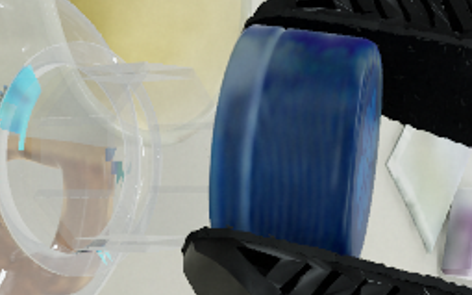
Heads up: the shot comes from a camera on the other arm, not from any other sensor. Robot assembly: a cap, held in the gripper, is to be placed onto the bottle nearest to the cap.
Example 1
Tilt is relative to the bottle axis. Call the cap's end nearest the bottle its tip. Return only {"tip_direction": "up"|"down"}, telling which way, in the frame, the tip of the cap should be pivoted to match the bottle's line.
{"tip_direction": "down"}
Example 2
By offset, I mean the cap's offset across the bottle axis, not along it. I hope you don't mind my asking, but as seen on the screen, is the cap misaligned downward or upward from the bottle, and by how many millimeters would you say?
Upward, 1 mm
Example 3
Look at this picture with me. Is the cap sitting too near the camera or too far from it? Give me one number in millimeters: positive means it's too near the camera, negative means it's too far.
-5 mm
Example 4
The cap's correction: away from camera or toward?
Toward the camera.
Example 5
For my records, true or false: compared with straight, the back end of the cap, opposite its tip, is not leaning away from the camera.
False
